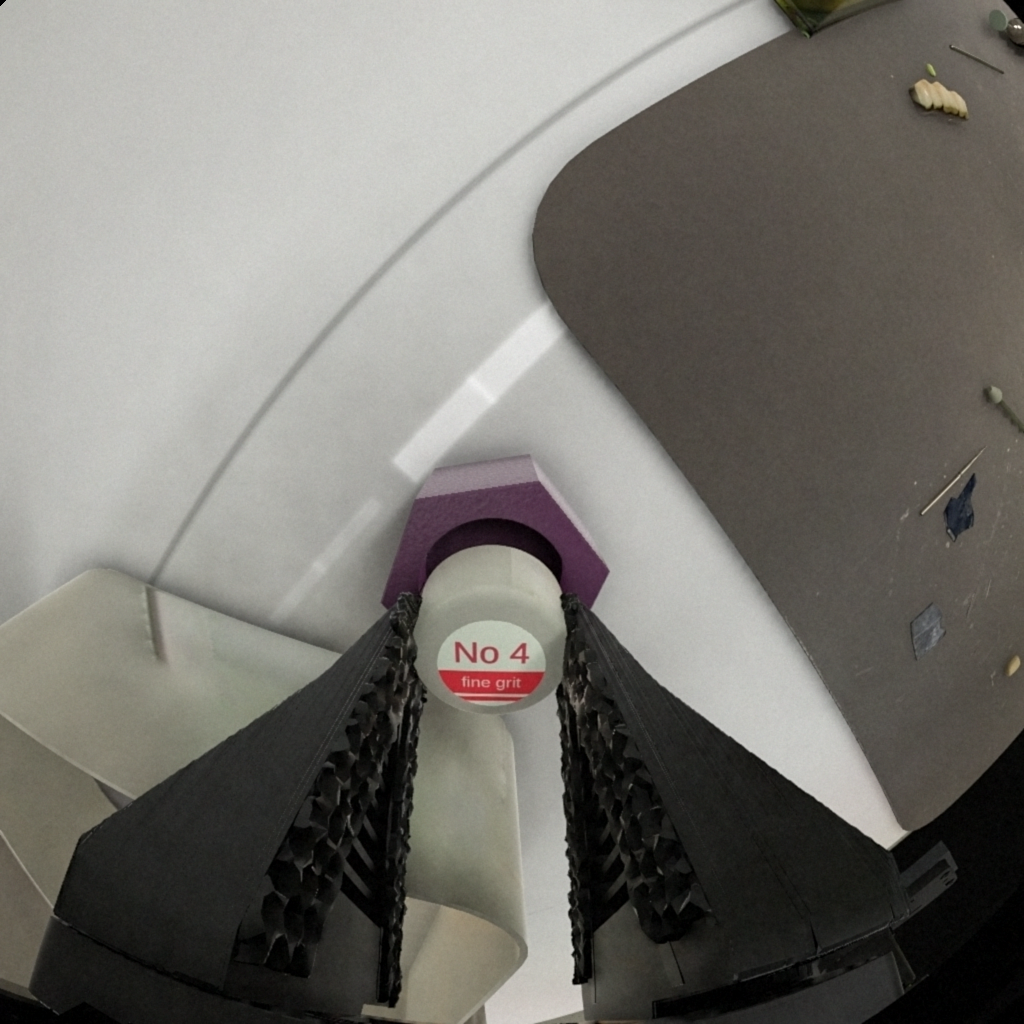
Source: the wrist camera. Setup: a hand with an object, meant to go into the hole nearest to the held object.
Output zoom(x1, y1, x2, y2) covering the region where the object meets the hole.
zoom(370, 480, 630, 740)
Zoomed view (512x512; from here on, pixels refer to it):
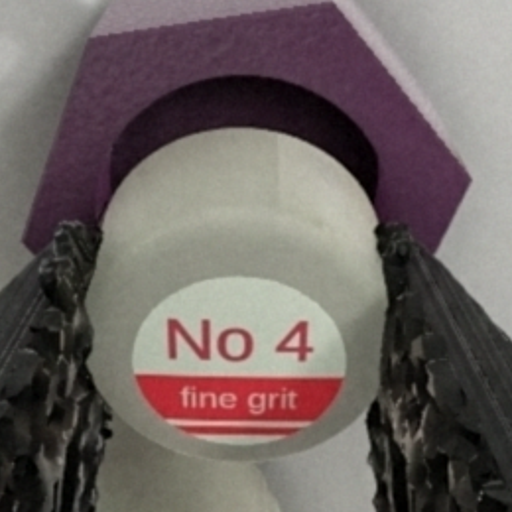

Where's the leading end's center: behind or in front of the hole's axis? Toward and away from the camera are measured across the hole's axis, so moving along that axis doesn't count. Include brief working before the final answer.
Leading end at (240, 255), hole at (242, 216)
Gap along the axis ≈ 2.6 mm
Pushed straight in, it lands at (240, 244)
Its miss has a component of 28.1 px away from the viewer
Scale that way ≈ 8.15 px/mm
Offset = 28.1 / 8.15 = 3.4 mm
Answer: behind

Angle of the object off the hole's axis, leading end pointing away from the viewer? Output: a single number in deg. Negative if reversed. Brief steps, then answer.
Leading end at (240, 255)
10 mm back along its center line: (239, 306)
If it were straight, that would be at (239, 301)
The difference has a component of 5.6 px away from the viewer
At about 8.64 px/mm, that's 5.6 / 8.64 = 0.6 mm
Its back end leans asin(0.6 / 10) = 3° that way, so its leading end points toward the viewer
Answer: -3
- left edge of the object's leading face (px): (101, 249)
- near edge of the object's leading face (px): (244, 126)
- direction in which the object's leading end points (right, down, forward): [-0.02, -0.34, 0.94]
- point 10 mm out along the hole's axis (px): (241, 258)
